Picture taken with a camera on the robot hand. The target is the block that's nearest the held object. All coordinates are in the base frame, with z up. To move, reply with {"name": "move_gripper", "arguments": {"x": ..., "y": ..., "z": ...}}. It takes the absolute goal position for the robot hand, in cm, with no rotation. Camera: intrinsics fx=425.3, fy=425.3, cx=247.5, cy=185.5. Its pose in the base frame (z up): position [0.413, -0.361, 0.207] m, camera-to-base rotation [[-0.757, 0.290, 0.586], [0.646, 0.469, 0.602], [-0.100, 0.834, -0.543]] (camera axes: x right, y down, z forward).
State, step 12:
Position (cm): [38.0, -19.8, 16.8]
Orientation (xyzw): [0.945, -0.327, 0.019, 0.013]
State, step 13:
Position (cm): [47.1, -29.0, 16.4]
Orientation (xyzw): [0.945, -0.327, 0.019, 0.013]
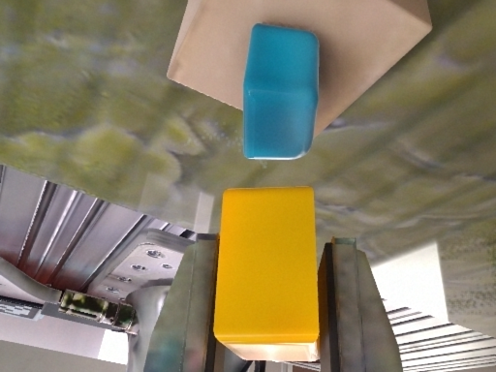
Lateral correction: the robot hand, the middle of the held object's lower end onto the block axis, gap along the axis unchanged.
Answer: {"name": "move_gripper", "arguments": {"x": 47.2, "y": -28.9, "z": 16.4}}
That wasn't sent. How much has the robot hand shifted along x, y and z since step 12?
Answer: [9.1, -9.2, -0.4]
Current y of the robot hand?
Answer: -29.0
